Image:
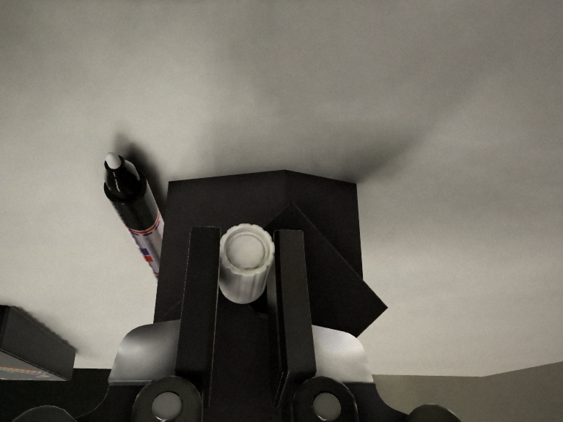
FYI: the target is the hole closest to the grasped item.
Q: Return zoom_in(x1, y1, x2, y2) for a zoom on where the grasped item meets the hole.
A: zoom_in(170, 180, 330, 340)
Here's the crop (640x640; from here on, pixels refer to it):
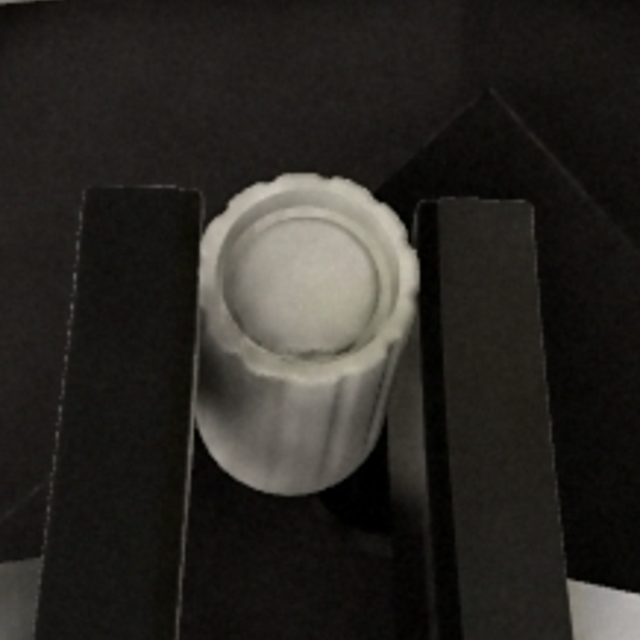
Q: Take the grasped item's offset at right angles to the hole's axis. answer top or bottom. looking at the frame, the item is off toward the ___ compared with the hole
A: top
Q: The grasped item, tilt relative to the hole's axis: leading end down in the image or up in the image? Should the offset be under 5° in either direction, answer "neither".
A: Down
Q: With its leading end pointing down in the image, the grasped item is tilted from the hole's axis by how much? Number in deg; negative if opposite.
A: 16
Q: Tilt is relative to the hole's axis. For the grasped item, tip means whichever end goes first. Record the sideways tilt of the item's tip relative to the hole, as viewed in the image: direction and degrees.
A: Left, 3°
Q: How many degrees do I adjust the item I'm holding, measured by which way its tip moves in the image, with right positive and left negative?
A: 3°
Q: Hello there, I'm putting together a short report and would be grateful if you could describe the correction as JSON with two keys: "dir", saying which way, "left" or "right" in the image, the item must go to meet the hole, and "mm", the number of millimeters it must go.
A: {"dir": "right", "mm": 7.8}
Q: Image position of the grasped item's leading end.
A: (290, 401)
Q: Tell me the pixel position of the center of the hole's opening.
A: (399, 456)
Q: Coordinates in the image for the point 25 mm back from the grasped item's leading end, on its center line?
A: (306, 289)
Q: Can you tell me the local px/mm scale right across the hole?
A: 13.9
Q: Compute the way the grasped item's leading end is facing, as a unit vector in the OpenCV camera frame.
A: [-0.11, 0.39, 0.91]
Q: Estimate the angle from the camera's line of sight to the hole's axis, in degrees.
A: 4°
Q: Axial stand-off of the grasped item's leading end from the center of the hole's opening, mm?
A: Can't tell exactly from nearly end-on: about 0 to 11 mm. A side view would settle it.
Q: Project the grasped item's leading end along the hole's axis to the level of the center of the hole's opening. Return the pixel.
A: (291, 400)
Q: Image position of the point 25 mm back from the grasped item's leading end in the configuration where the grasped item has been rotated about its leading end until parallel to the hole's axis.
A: (285, 411)
